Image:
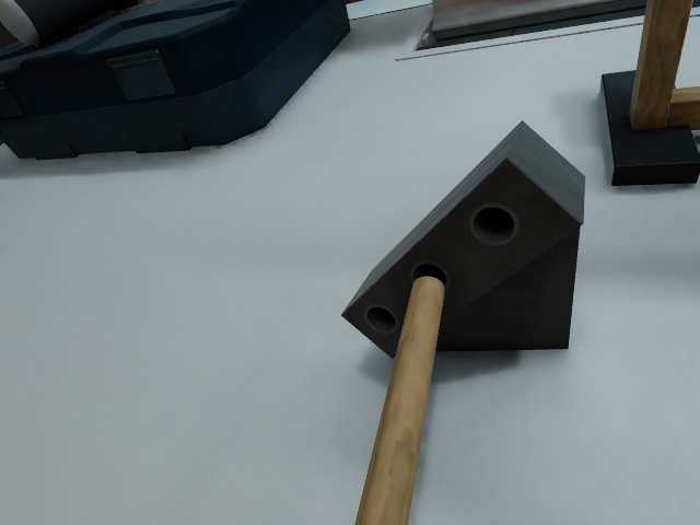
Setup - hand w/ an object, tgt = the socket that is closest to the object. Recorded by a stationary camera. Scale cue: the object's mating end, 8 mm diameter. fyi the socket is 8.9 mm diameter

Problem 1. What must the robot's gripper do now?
Tilt the object's back end 9.5 deg left, pivoting on its leading end. Shift the object 0.6 mm left and 1.6 mm away from the camera. Then guide it straight in.
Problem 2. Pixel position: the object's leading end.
x=429, y=285
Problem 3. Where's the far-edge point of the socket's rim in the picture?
x=424, y=290
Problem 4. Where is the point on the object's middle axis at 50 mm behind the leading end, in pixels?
x=390, y=480
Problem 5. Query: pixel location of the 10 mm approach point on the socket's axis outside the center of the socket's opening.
x=418, y=301
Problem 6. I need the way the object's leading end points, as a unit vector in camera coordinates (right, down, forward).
[0.26, -0.61, 0.74]
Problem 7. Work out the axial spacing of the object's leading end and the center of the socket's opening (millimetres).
4.8 mm
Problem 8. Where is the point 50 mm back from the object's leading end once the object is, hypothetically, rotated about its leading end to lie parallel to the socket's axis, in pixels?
x=346, y=454
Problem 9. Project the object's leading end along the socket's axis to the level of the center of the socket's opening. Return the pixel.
x=434, y=274
